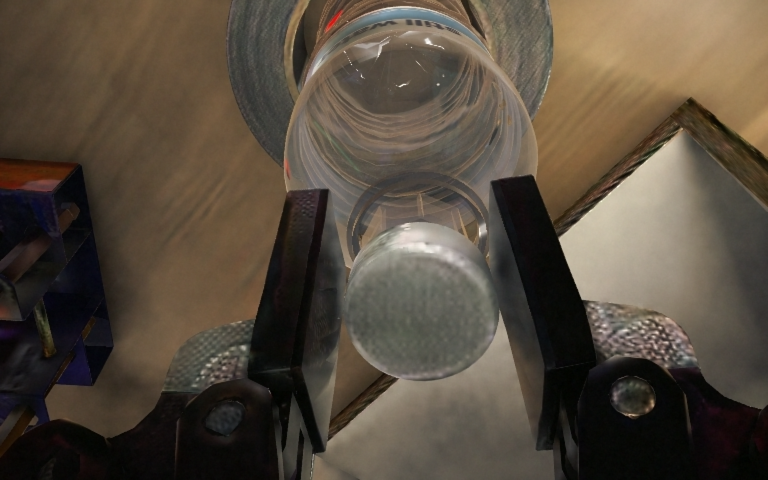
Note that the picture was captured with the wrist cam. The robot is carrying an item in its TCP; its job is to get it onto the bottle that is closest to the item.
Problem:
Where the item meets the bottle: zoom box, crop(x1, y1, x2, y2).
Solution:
crop(350, 180, 560, 390)
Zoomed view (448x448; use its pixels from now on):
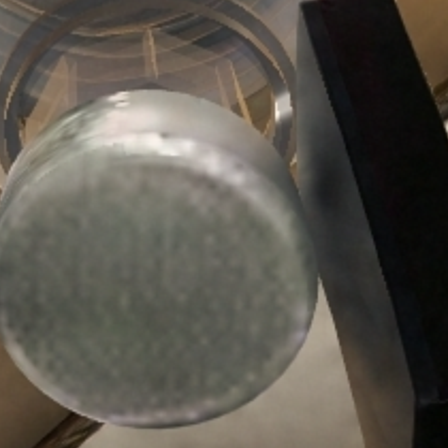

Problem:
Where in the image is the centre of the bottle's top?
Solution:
[143, 173]

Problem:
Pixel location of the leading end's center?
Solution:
[149, 233]

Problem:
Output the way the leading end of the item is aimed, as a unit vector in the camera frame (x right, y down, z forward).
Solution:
[0.01, -0.42, 0.91]

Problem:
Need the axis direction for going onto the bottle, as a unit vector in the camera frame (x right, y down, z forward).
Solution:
[-0.01, -0.51, 0.86]

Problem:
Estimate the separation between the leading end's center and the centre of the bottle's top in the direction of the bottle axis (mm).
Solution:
9.0 mm

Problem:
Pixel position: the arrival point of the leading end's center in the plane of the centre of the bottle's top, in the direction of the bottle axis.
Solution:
[144, 175]

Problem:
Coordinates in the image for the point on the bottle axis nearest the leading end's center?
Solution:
[148, 231]

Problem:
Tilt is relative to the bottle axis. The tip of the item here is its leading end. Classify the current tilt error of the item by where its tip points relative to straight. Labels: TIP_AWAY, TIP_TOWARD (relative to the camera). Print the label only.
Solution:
TIP_AWAY

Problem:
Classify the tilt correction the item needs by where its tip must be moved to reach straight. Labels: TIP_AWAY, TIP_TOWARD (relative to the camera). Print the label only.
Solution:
TIP_TOWARD
